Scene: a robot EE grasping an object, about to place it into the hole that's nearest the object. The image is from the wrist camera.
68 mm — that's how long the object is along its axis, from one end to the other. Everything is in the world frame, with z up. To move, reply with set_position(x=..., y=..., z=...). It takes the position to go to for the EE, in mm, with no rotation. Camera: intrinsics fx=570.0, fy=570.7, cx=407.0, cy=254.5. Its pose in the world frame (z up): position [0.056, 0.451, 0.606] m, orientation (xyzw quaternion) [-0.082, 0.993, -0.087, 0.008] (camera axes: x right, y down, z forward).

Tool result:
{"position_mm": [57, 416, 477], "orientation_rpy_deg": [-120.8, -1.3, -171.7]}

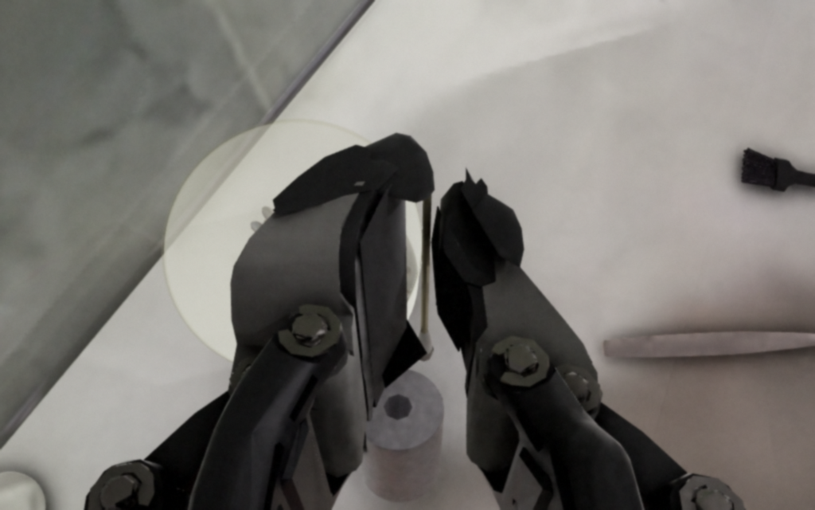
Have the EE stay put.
set_position(x=57, y=416, z=477)
